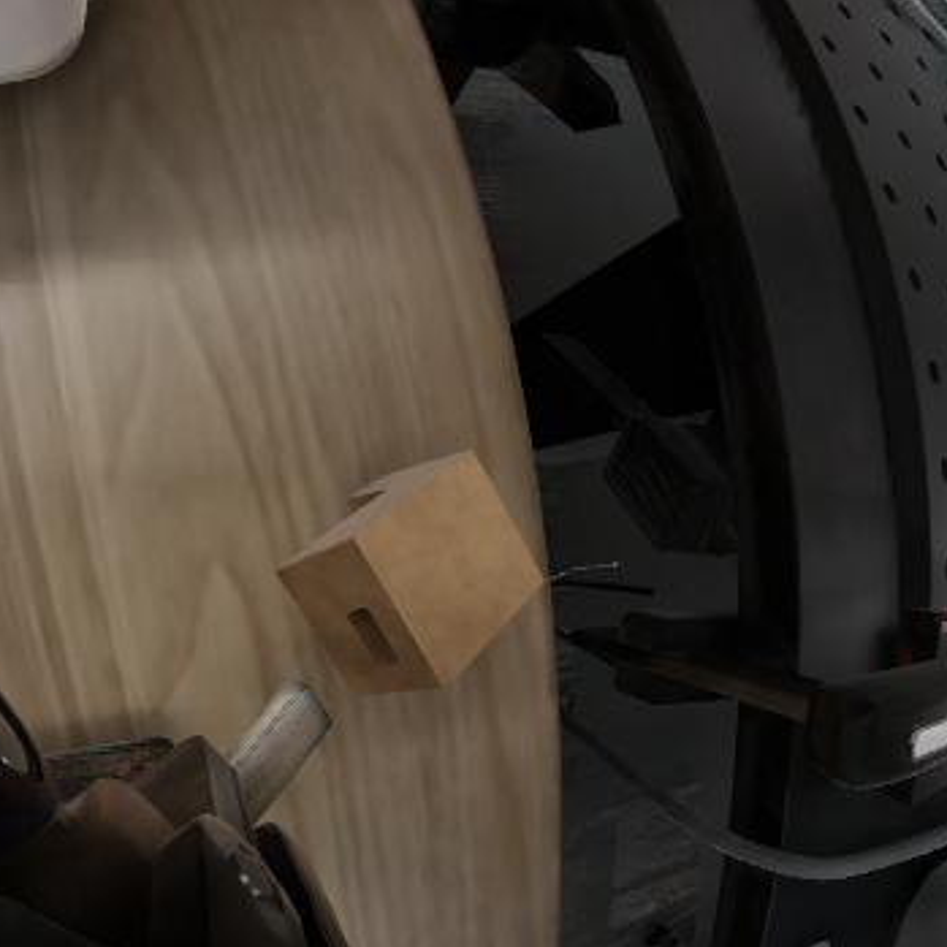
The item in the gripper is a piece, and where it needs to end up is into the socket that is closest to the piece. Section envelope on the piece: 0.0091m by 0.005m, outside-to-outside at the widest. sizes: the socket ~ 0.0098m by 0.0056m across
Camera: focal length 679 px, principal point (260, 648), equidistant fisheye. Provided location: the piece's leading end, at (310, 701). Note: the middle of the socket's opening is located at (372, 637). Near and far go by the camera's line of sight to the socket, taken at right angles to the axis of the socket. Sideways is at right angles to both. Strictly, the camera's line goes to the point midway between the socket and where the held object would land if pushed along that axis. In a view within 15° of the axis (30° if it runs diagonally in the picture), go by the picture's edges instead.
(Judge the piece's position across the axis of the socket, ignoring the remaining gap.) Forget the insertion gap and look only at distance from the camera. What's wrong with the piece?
Too far from the camera.
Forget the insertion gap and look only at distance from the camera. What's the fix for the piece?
Move it toward the camera.
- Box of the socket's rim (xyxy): [344, 606, 400, 666]
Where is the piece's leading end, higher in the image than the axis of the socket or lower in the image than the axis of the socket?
Lower
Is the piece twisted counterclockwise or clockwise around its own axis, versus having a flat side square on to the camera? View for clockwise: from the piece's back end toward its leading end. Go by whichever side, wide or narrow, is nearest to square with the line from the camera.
Clockwise
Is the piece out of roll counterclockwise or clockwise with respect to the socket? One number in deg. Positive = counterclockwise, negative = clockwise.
-11.3
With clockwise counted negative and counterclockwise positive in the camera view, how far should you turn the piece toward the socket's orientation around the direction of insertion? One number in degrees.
+11.3°
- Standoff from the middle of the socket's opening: 1.0 cm
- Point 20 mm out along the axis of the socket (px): (277, 720)
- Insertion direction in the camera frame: [0.71, -0.56, 0.43]
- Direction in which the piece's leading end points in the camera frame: [0.59, -0.67, 0.45]
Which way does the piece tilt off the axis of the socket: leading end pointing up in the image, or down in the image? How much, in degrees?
Up, 9.3°
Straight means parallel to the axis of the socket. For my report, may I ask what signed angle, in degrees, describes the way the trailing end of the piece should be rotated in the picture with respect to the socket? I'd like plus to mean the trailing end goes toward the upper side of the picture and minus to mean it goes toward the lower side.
+9.3°
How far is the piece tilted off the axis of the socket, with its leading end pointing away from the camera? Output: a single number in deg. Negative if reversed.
0.4
